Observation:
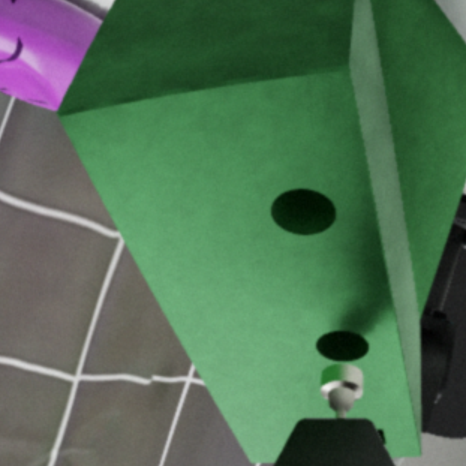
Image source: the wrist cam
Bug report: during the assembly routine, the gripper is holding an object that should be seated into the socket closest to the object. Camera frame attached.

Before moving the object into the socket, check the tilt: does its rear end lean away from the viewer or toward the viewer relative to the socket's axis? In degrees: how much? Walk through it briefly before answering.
If it were straight, the object would be seen about 57° from end-on
It's seen about 57° from end-on
Its rear end leans 57 - 57 = 0°
Final answer: 0 degrees

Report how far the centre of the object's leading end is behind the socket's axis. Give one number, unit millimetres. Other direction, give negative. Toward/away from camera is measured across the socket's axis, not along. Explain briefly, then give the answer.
Leading end at [342, 375], socket at [342, 346]
Gap along the axis ≈ 8.2 mm
Pushed straight in, it lands at [344, 342]
Its miss has a component of 4.4 px toward the viewer
Scale that way ≈ 2.79 px/mm
Offset = 4.4 / 2.79 = 1.6 mm
Final answer: -1.6

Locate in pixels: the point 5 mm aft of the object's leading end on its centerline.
[341, 396]

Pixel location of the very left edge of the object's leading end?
[321, 374]

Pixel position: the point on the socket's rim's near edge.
[343, 330]

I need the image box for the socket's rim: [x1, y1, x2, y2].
[315, 330, 368, 361]
